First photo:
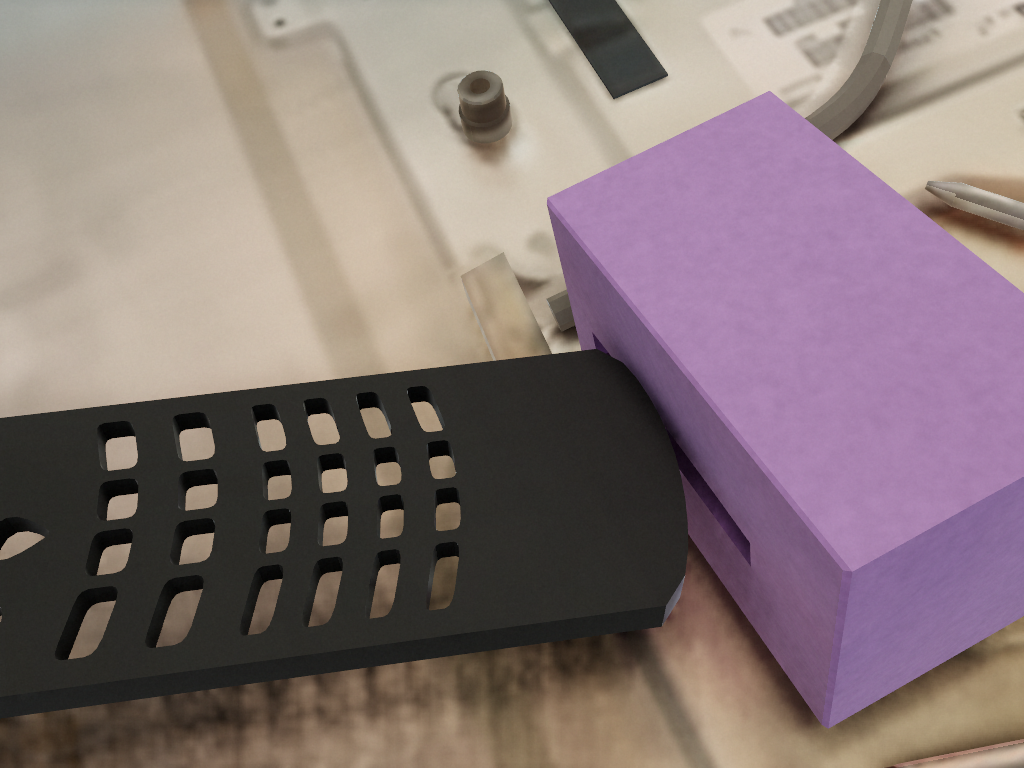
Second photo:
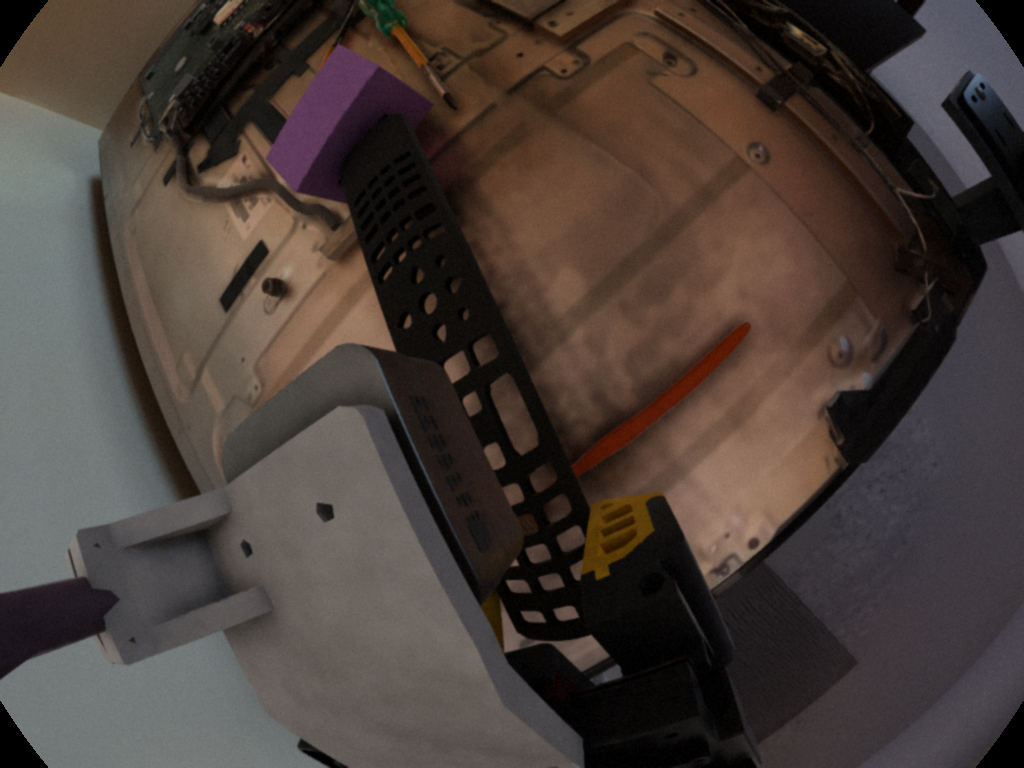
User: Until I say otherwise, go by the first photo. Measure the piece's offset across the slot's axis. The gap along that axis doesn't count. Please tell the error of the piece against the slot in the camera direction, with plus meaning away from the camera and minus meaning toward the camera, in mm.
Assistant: -9.8 mm

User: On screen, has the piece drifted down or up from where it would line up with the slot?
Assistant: Down

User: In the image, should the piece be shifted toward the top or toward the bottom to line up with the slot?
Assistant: Toward the top

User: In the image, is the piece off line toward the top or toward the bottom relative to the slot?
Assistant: Toward the bottom

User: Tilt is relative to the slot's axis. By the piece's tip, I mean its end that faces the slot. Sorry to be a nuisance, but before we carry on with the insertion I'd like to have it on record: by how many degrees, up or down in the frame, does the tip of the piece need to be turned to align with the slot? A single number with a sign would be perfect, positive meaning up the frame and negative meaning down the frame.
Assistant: +20°
